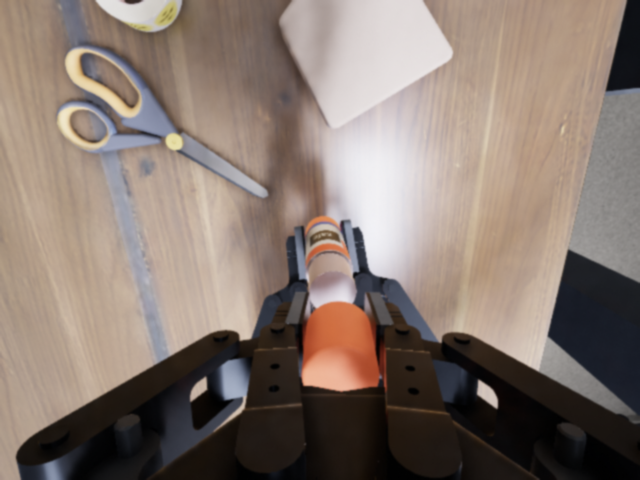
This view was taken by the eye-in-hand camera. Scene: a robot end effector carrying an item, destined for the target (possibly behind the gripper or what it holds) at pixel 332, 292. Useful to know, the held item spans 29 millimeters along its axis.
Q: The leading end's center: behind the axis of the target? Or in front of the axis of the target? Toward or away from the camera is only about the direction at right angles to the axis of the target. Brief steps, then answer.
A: Leading end at [338, 329], target at [332, 292]
Gap along the axis ≈ 27.8 mm
Pushed straight on, it lands at [333, 296]
Its miss has a component of 3.9 px away from the viewer
Scale that way ≈ 1.77 px/mm
Offset = 3.9 / 1.77 = 2.2 mm
=> Behind
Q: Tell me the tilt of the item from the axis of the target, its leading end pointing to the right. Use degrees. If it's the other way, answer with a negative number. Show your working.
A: Leading end at [338, 329]
20 mm back along its center line: [339, 361]
If it were straight, that would be at [343, 361]
The difference has a component of 3.7 px to the left
At about 2.75 px/mm, that's 3.7 / 2.75 = 1.3 mm
Its tail end leans asin(1.3 / 20) = 4° that way, so its leading end points to the right
=> +4
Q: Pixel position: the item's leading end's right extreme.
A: [370, 325]
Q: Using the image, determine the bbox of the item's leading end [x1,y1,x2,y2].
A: [306, 301, 370, 356]
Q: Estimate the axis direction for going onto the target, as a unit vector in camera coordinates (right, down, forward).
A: [-0.04, -0.33, 0.94]
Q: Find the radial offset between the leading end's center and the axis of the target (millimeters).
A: 2.2 mm
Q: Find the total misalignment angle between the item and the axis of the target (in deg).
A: 4 degrees
